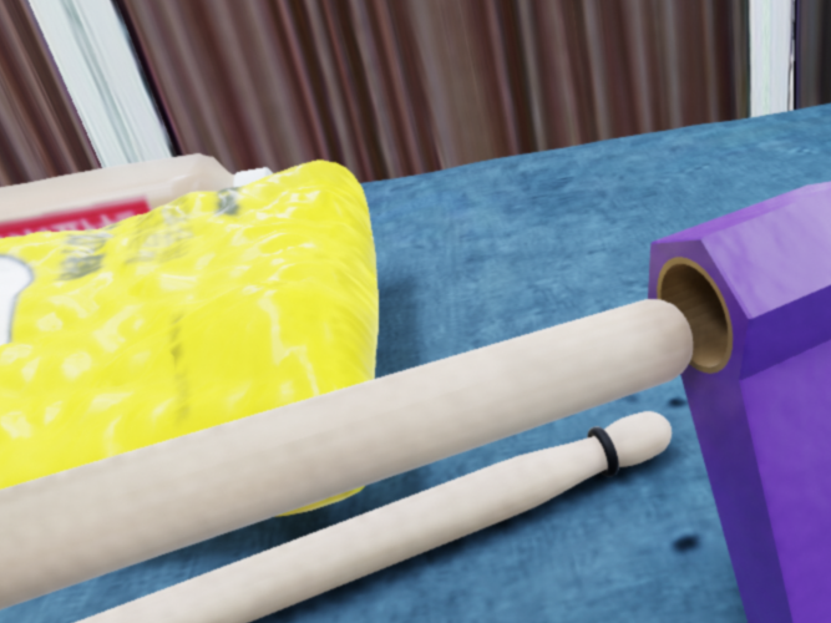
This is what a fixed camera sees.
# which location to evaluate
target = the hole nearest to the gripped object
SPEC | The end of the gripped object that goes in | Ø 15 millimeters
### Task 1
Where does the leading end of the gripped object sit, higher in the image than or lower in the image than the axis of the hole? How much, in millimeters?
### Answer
lower, 1.9 mm
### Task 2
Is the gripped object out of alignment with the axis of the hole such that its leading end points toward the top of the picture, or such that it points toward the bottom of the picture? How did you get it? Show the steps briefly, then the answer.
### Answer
Leading end at (679, 333)
50 mm back along its center line: (417, 416)
If it were straight, that would be at (422, 441)
The difference has a component of 25.2 px toward the top of the picture
At about 6.43 px/mm, that's 25.2 / 6.43 = 3.9 mm
Its tail end leans asin(3.9 / 50) = 4° that way, so its leading end points toward the bottom of the picture
So: down
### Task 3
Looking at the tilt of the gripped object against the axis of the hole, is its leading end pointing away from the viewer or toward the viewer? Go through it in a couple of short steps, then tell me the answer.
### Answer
If it were straight, the gripped object would be seen about 59° from end-on
It's seen about 57° from end-on
Its tail end leans 59 - 57 = 2° toward the viewer, so its leading end points away from the viewer
So: away
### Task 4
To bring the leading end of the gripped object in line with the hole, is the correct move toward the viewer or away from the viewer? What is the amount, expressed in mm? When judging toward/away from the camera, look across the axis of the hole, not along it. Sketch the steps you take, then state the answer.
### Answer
Leading end at (679, 333), hole at (692, 316)
Gap along the axis ≈ 1.7 mm
Pushed straight in, it lands at (686, 330)
Its miss has a component of 11.0 px away from the viewer
Scale that way ≈ 3.0 px/mm
Offset = 11.0 / 3.0 = 3.7 mm
So: toward, 3.7 mm
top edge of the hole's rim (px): (672, 265)
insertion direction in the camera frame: [0.86, -0.38, 0.35]
